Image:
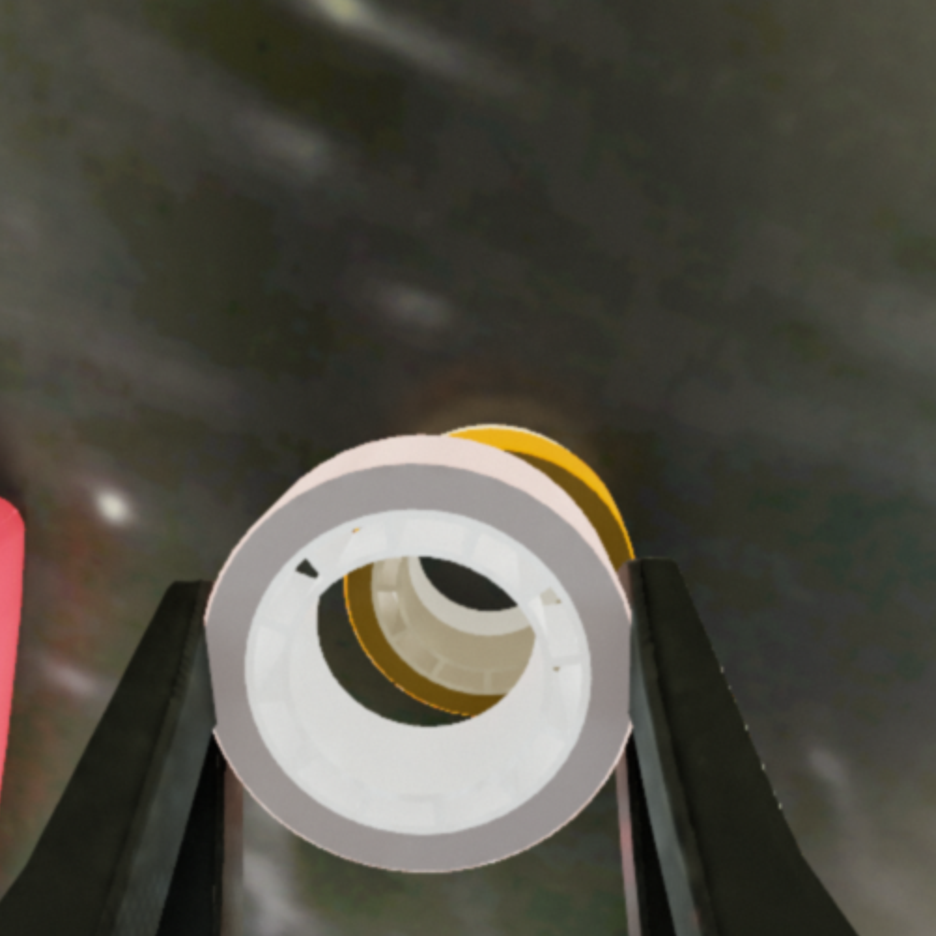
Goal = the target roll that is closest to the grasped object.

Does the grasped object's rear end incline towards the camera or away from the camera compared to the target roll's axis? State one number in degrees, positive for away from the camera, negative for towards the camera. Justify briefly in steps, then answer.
Leading end at (425, 625)
10 mm back along its center line: (420, 655)
If it were straight, that would be at (419, 662)
The difference has a component of 7.3 px towards the camera
At about 8.54 px/mm, that's 7.3 / 8.54 = 0.9 mm
Its rear end leans asin(0.9 / 10) = 5° that way, so its leading end points away from the camera
=> -5
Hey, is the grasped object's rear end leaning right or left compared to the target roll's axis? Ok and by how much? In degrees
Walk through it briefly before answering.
Leading end at (425, 625)
10 mm back along its center line: (420, 655)
If it were straight, that would be at (419, 662)
The difference has a component of 0.0 px left
At about 9.42 px/mm, that's 0.0 / 9.42 = 0.0 mm
Its rear end leans asin(0.0 / 10) = 0° that way
=> 0 degrees
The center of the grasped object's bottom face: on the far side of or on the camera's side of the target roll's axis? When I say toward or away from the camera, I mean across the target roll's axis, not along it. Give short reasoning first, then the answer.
Leading end at (425, 625), target roll at (488, 589)
Gap along the axis ≈ 31.6 mm
Pushed straight on, it lands at (439, 539)
Its miss has a component of 46.3 px towards the camera
Scale that way ≈ 6.49 px/mm
Offset = 46.3 / 6.49 = 7.1 mm
=> camera's side
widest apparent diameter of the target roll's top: 293 px
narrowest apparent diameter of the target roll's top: 272 px
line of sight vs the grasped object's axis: 19 degrees
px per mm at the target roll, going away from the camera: 6.4
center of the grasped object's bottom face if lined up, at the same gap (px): (487, 686)
